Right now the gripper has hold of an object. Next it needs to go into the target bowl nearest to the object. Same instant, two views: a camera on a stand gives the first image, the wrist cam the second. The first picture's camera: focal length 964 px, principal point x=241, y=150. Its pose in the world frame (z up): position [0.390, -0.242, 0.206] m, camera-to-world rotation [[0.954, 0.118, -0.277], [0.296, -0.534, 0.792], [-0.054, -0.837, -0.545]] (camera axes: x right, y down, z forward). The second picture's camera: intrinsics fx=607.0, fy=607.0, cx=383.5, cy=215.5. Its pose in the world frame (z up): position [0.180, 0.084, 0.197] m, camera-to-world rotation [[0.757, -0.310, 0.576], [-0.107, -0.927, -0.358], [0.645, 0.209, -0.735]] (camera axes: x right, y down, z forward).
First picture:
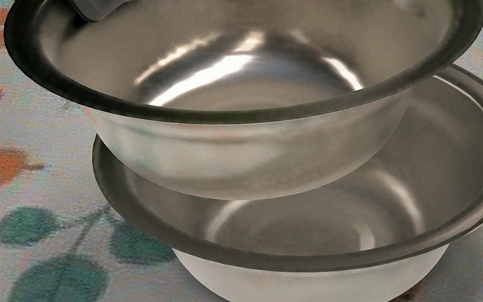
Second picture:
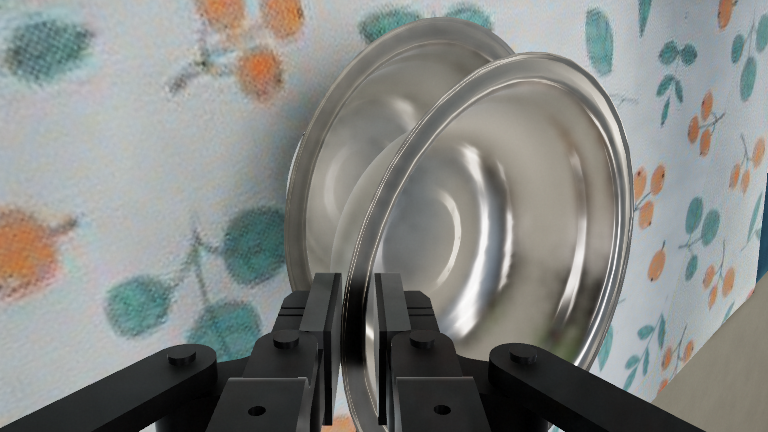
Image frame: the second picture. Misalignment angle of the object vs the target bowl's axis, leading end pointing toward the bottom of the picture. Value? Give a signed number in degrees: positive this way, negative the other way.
0

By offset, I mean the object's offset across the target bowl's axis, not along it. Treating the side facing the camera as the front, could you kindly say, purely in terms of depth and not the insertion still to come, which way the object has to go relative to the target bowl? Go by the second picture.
Toward the back
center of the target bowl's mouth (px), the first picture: x=306, y=133
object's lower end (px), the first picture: x=249, y=134
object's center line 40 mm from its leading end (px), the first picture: x=243, y=15
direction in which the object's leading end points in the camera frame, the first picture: [0.05, 0.84, 0.55]
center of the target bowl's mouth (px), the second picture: x=440, y=206
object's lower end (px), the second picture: x=417, y=244
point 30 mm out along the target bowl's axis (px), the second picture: x=504, y=224
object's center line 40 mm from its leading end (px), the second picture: x=506, y=276
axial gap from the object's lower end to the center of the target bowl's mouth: 3.0 mm
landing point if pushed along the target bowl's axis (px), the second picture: x=411, y=242
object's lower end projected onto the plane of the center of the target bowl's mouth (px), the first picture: x=250, y=142

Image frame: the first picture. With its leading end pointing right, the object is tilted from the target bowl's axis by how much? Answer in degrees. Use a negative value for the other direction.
0
